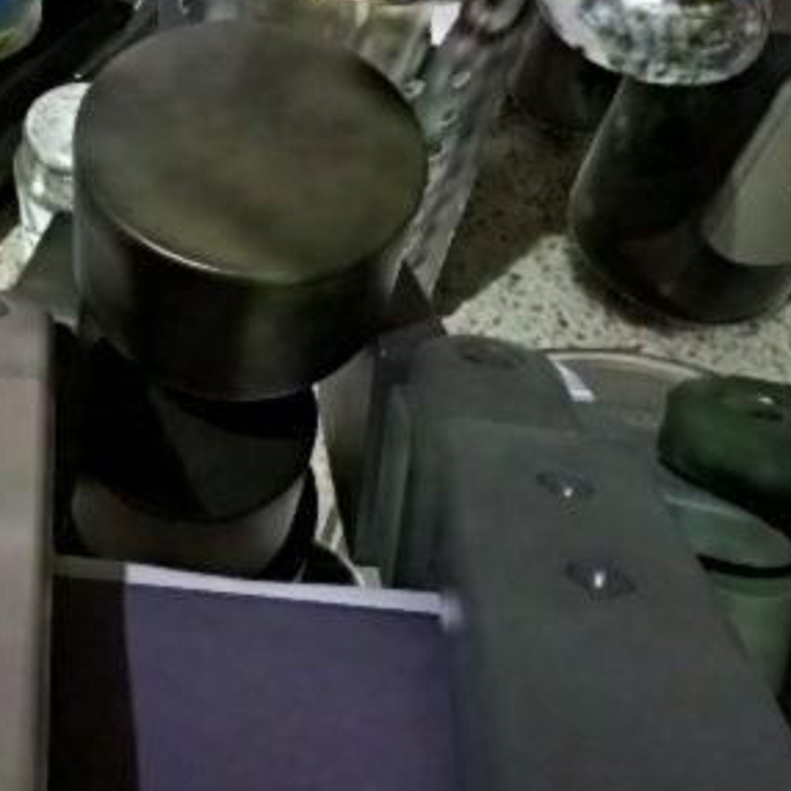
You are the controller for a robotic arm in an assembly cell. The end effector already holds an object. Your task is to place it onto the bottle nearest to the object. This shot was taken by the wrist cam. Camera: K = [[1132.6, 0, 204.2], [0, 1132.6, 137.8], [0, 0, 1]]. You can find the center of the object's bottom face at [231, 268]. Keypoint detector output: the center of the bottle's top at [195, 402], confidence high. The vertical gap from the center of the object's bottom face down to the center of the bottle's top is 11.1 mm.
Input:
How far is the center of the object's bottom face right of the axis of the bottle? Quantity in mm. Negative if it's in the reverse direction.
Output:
1.5
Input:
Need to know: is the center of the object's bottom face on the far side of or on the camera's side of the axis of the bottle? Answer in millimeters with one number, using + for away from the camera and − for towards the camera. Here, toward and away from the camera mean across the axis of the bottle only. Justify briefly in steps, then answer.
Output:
Bottom at [231, 268], bottle at [195, 402]
Gap along the axis ≈ 11.1 mm
Pushed straight on, it lands at [220, 334]
Its miss has a component of 70.7 px away from the camera
Scale that way ≈ 8.43 px/mm
Offset = 70.7 / 8.43 = 8.4 mm
So: 8.4
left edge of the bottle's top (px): [70, 382]
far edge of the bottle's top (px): [211, 301]
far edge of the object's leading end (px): [247, 156]
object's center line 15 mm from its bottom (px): [247, 165]
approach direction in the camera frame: [-0.08, 0.70, 0.71]
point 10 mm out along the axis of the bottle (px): [203, 344]
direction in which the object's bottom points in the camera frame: [-0.08, 0.68, 0.73]
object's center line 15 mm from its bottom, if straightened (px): [248, 162]
